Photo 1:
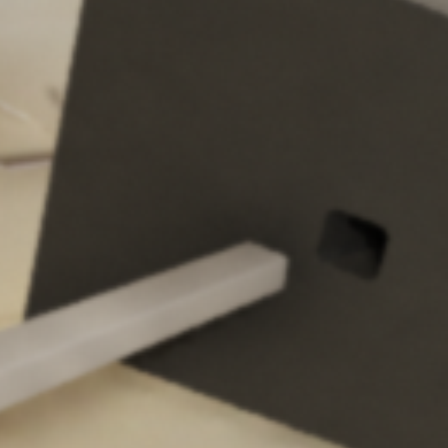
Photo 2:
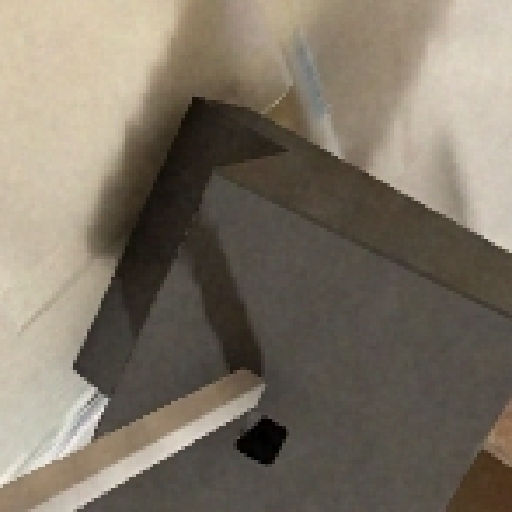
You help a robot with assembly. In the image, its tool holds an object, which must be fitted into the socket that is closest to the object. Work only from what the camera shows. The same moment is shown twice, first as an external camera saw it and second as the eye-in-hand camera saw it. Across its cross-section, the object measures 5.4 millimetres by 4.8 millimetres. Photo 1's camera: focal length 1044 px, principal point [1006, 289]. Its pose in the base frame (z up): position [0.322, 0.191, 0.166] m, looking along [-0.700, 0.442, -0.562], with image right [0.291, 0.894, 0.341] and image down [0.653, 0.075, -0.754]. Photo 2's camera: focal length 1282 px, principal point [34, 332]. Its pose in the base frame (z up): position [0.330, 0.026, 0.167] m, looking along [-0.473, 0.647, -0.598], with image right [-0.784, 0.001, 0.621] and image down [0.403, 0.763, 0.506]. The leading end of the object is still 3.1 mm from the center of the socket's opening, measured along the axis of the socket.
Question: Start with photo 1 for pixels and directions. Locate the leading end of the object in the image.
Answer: [263, 266]

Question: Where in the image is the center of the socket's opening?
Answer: [352, 245]

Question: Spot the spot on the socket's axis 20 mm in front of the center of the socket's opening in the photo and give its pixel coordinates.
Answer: [226, 281]

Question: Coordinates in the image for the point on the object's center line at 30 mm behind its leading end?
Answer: [21, 361]

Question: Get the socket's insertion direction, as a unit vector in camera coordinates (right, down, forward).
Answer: [0.03, -0.23, 0.97]

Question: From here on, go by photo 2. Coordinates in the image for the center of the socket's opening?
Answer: [260, 438]

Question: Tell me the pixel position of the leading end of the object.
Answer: [247, 388]

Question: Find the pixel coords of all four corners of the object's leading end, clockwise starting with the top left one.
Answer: [241, 366], [267, 381], [252, 409], [227, 394]

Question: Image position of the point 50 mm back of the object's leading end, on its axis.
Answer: [110, 460]

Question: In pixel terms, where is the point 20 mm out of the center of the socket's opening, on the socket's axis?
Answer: [226, 472]

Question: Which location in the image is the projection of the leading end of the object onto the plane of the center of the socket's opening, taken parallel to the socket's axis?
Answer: [252, 384]

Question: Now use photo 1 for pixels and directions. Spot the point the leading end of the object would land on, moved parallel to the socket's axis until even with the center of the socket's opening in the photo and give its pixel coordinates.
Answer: [281, 261]

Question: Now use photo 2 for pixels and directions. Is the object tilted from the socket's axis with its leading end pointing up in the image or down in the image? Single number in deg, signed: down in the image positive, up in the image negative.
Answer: +1

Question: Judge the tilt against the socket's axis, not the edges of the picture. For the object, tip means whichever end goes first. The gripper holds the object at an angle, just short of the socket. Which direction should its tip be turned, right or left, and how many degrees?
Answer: Left, 5 degrees

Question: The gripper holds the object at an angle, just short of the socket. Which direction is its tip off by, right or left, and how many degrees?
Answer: Right, 5 degrees

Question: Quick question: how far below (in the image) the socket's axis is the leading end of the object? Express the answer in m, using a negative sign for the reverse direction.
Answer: -0.0091

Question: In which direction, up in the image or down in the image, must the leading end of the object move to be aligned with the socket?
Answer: Down

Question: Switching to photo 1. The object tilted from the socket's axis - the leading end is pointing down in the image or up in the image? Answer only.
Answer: Up

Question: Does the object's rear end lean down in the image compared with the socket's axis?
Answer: Yes
